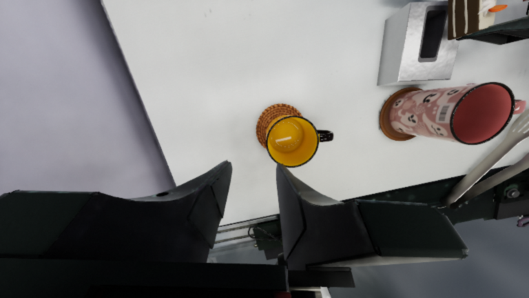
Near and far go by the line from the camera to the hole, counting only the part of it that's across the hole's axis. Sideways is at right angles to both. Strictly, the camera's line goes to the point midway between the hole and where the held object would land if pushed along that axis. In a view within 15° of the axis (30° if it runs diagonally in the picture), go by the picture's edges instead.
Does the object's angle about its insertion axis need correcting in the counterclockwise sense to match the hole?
No.
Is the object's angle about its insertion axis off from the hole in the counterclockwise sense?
Yes.
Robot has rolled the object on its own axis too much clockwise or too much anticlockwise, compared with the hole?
anticlockwise
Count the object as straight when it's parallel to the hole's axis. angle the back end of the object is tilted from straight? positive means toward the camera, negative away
-4°
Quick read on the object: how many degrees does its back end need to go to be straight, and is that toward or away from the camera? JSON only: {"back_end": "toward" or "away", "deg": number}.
{"back_end": "toward", "deg": 4}
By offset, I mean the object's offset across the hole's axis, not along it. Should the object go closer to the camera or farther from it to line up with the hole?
Closer
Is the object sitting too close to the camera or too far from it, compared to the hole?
Too far
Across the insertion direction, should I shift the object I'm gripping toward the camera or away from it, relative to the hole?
I should shift it toward the camera.
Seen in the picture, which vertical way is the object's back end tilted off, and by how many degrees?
Down, 2°
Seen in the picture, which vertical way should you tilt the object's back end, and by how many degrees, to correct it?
Up, 2°
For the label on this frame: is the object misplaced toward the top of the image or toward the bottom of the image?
Top
